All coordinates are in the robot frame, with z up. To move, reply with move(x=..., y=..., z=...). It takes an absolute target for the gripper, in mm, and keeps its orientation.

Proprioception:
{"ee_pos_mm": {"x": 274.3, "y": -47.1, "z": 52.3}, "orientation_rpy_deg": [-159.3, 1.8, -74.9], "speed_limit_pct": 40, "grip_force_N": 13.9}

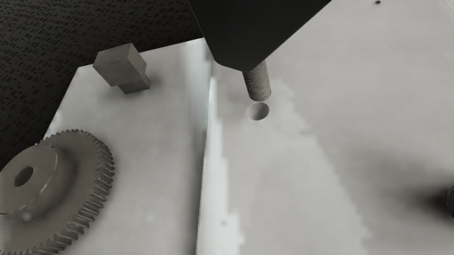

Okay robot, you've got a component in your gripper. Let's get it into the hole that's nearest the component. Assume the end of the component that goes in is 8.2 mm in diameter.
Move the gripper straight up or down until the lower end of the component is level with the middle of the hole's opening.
move(x=274.3, y=-47.1, z=40.9)
